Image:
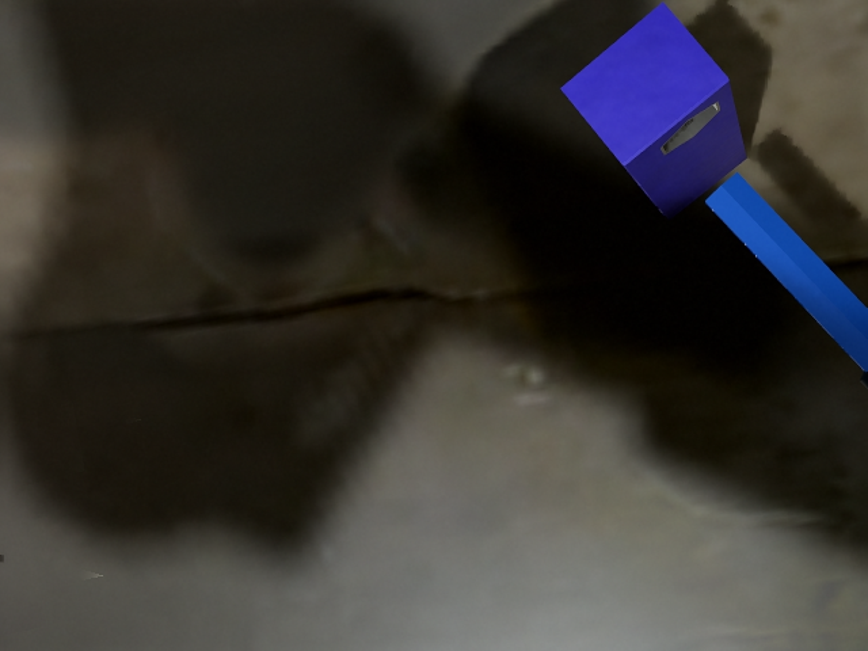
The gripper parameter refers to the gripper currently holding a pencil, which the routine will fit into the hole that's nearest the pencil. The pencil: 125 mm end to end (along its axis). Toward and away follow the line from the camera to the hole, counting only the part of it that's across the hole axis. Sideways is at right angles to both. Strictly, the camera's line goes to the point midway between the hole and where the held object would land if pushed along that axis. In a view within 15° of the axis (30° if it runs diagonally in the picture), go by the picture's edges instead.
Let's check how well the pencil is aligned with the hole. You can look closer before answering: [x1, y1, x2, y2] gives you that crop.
[520, 30, 860, 370]
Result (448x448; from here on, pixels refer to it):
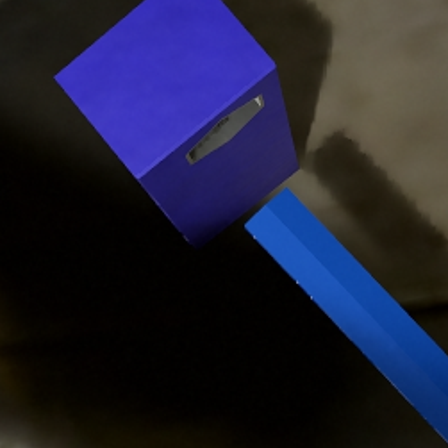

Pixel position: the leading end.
(265, 207)

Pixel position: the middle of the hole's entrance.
(225, 130)

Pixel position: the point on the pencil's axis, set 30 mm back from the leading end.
(407, 357)

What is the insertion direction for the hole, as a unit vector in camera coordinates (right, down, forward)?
[-0.58, -0.78, 0.22]

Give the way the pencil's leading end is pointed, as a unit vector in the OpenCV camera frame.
[-0.65, -0.74, 0.15]

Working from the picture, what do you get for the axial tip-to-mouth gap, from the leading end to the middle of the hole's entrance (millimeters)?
13.9 mm

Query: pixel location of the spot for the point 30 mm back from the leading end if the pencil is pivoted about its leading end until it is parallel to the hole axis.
(397, 365)

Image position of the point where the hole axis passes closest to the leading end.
(283, 199)

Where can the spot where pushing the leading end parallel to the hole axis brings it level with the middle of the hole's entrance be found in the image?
(206, 137)

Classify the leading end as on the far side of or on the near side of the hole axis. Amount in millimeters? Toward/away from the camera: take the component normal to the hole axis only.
Near side, 4.5 mm

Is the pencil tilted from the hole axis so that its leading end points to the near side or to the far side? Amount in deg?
Near side, 4.8°

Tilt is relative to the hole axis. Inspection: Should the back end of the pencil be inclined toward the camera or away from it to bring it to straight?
The back end should be inclined 4.8° toward the camera.
